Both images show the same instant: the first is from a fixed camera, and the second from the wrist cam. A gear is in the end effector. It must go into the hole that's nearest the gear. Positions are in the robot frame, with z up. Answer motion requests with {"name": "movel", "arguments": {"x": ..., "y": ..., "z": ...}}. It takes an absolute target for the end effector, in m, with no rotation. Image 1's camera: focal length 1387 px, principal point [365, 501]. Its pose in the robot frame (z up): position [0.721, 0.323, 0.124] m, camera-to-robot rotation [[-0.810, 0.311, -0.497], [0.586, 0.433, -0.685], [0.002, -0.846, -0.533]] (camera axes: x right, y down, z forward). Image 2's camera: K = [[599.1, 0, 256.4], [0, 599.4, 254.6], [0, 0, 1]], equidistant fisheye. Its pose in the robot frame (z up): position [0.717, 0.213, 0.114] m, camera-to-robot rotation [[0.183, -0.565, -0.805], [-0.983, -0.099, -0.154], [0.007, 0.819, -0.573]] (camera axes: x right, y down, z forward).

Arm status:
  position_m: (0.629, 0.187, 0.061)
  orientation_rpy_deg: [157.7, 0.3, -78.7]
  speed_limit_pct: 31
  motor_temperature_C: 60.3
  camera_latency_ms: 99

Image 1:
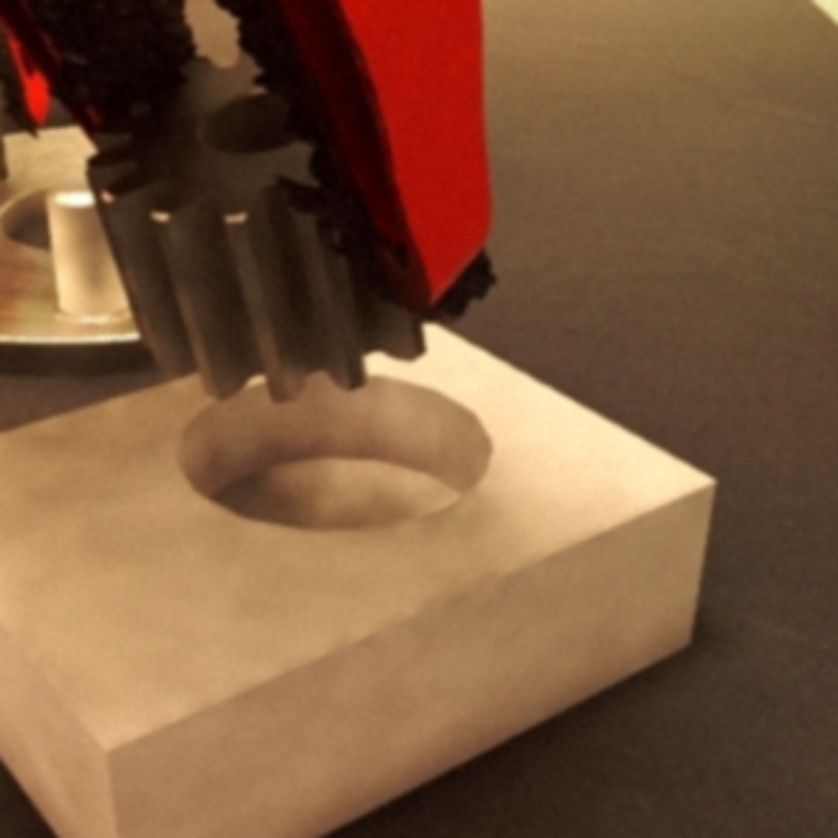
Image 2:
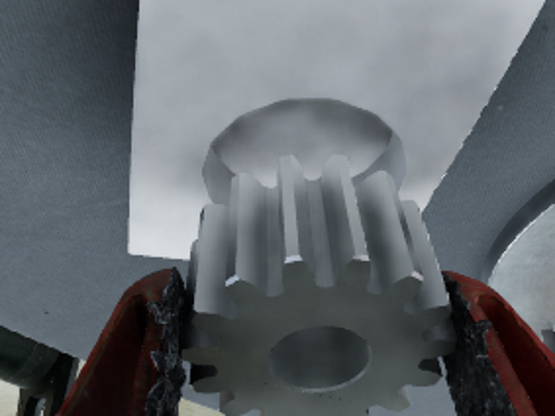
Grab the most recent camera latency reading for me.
99 ms

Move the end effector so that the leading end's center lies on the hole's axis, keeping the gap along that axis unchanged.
{"name": "movel", "arguments": {"x": 0.623, "y": 0.185, "z": 0.061}}
